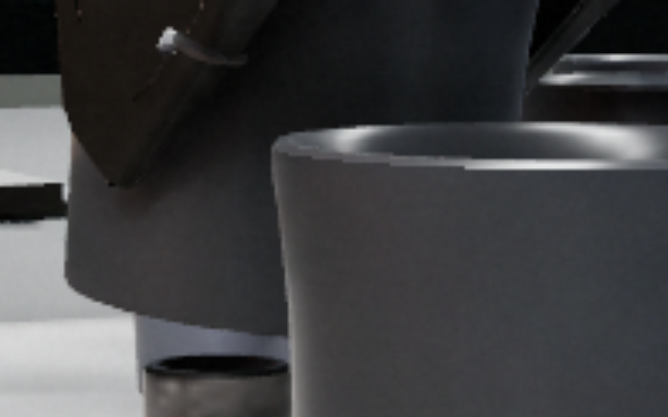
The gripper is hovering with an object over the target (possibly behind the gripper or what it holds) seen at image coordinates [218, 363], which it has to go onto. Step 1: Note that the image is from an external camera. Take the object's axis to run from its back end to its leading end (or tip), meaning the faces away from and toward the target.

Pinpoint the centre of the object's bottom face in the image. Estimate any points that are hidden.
(281, 296)

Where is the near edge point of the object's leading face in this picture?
(282, 337)

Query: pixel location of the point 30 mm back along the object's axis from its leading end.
(302, 49)

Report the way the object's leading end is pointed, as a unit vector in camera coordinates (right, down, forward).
[-0.11, 0.96, 0.24]

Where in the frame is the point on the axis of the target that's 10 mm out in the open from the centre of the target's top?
(217, 279)

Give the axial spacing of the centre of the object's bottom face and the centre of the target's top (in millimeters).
7 mm

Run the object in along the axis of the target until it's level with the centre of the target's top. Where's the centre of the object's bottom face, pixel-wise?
(281, 354)

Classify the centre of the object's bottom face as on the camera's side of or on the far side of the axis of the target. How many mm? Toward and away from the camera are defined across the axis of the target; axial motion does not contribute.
Can't tell exactly from this view: somewhere between 1 mm to the camera's side and 12 mm to the far side. I'd look again from closer, or from another side.

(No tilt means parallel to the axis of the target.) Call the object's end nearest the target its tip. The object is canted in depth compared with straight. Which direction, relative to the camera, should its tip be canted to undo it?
Toward the camera

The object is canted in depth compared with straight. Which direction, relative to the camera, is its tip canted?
Away from the camera
